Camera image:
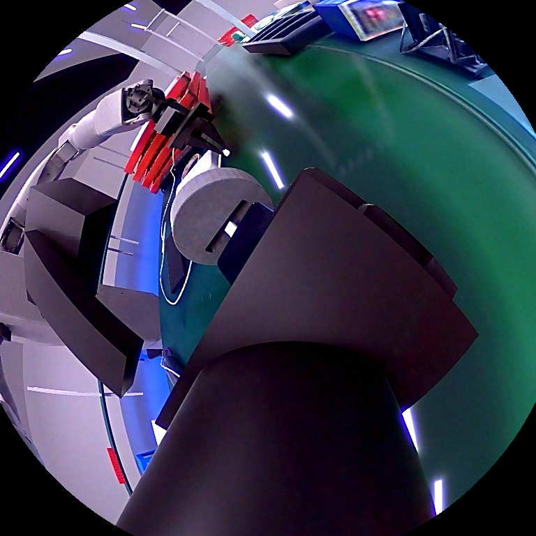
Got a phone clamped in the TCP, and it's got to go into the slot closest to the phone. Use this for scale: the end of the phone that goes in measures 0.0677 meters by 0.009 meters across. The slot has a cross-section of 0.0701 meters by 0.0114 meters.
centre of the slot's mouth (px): (226, 227)
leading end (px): (228, 226)
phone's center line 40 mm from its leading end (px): (249, 246)
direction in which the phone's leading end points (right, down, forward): [-0.58, -0.59, 0.57]
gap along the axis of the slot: 2.4 mm
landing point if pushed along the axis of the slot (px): (228, 224)
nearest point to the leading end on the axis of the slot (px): (227, 229)
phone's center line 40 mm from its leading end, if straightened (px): (242, 252)

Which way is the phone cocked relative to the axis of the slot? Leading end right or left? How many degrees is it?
left, 11 degrees

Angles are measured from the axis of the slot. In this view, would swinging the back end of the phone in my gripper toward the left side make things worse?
No

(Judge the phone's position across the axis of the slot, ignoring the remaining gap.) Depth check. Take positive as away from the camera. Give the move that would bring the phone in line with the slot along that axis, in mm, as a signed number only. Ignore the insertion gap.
+2.6

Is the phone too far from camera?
No
